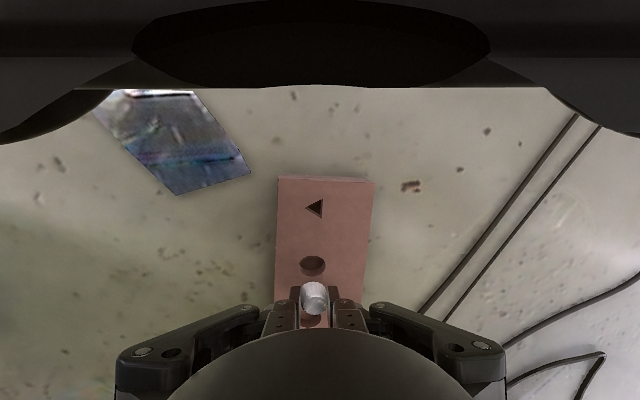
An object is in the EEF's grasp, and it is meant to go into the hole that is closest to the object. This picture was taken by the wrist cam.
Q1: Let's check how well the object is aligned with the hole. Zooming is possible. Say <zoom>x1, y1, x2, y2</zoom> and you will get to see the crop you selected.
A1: <zoom>280, 220, 380, 320</zoom>
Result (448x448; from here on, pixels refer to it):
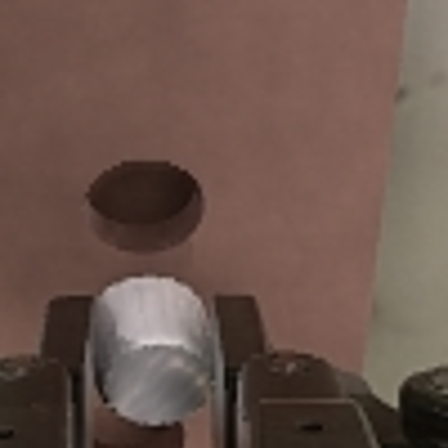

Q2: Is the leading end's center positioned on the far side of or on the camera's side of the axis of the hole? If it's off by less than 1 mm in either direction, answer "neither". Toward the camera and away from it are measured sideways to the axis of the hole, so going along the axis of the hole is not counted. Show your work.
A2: Leading end at [146, 322], hole at [144, 207]
Gap along the axis ≈ 17.1 mm
Pushed straight in, it lands at [138, 264]
Its miss has a component of 55.1 px away from the camera
Scale that way ≈ 5.29 px/mm
Offset = 55.1 / 5.29 = 10.4 mm
Answer: far side

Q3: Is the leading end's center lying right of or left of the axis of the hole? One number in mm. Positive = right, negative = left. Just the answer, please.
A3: -2.7

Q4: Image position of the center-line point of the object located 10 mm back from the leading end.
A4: [152, 359]

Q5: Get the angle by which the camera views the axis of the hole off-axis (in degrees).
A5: 28

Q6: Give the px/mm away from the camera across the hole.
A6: 5.4

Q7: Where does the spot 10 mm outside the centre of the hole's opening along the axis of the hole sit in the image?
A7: [150, 237]

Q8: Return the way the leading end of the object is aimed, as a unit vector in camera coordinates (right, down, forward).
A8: [-0.11, -0.18, 0.98]

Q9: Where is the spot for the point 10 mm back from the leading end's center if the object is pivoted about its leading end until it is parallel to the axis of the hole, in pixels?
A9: [152, 362]

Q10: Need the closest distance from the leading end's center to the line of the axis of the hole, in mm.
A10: 10.8
